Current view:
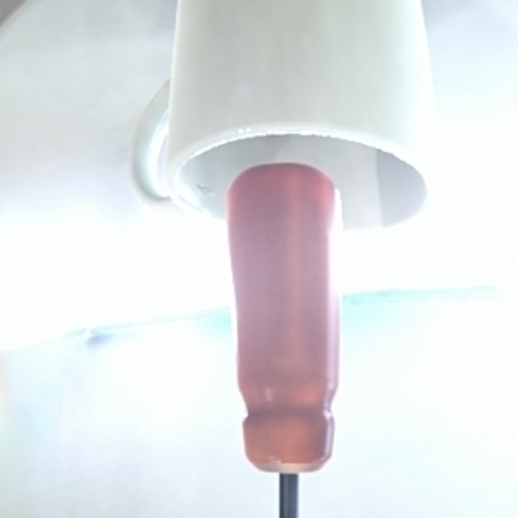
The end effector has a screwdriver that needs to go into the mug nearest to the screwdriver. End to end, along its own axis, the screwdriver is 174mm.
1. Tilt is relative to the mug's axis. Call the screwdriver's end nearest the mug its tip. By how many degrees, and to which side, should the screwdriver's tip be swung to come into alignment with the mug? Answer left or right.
4 degrees, right
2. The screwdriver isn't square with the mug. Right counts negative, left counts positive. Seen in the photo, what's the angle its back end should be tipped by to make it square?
4°
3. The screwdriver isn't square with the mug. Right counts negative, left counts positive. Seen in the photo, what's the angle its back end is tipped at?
-4°
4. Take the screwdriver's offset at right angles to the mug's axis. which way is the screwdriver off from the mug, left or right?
left
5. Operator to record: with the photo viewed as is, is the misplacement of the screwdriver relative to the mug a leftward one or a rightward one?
Leftward
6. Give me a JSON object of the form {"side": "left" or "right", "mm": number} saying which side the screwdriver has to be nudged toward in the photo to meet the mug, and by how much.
{"side": "right", "mm": 7}
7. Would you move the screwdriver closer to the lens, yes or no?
No
